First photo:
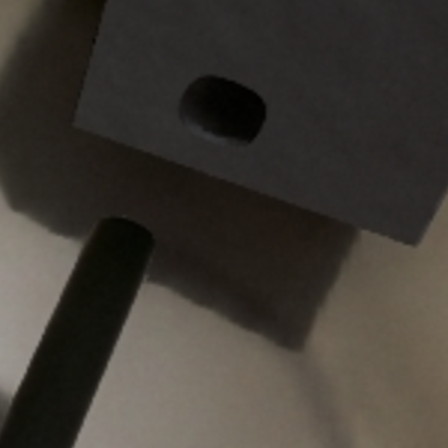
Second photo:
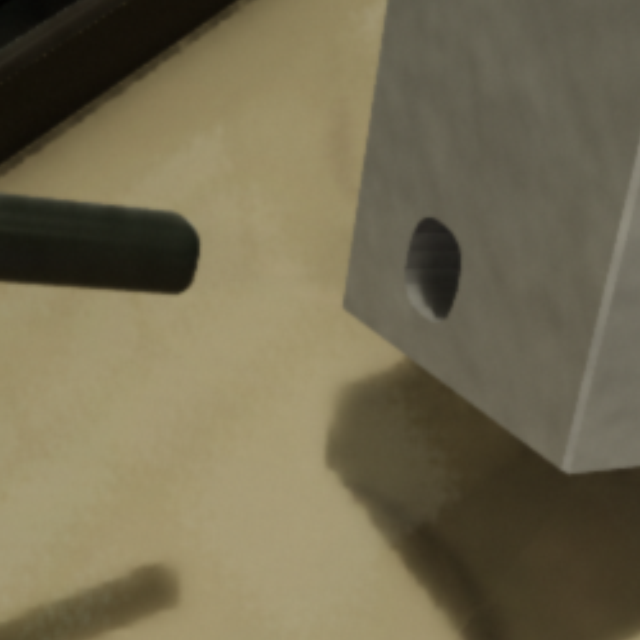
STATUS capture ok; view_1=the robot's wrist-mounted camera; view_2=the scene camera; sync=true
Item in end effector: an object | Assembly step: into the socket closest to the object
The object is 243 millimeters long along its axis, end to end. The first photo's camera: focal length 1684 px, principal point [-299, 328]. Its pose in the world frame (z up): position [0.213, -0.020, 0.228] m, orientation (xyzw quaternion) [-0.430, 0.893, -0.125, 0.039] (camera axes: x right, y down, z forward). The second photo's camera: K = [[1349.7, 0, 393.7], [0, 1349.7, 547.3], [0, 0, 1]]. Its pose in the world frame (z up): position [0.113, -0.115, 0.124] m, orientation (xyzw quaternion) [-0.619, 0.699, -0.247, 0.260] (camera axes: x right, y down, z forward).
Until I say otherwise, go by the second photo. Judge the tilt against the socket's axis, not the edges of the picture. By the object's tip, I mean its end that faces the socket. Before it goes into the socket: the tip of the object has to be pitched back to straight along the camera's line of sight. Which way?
Toward the lens
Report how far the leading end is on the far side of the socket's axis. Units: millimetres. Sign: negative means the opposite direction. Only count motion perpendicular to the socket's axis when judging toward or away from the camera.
3.8
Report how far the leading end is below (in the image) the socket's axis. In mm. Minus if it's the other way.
-1.7
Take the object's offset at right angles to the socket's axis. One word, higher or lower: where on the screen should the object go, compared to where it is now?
lower
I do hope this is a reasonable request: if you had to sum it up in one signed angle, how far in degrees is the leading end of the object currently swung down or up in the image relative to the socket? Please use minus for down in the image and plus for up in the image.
-4.7°
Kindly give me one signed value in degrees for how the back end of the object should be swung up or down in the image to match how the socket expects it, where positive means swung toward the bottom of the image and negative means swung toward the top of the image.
+4.7°
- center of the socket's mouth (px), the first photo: [221, 111]
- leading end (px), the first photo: [124, 237]
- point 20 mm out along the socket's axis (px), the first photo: [174, 217]
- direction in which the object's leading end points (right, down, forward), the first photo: [0.42, -0.64, 0.64]
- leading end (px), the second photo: [187, 254]
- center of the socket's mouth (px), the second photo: [432, 270]
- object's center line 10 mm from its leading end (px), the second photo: [91, 246]
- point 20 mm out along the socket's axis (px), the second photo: [262, 272]
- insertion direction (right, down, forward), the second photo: [0.85, -0.11, 0.51]
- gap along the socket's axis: 26.2 mm
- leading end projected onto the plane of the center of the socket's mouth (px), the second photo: [412, 253]
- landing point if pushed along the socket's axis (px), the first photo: [189, 98]
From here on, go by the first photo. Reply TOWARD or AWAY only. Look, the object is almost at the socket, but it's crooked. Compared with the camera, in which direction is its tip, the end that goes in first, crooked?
AWAY
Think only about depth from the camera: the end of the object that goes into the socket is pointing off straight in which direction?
Away from the camera
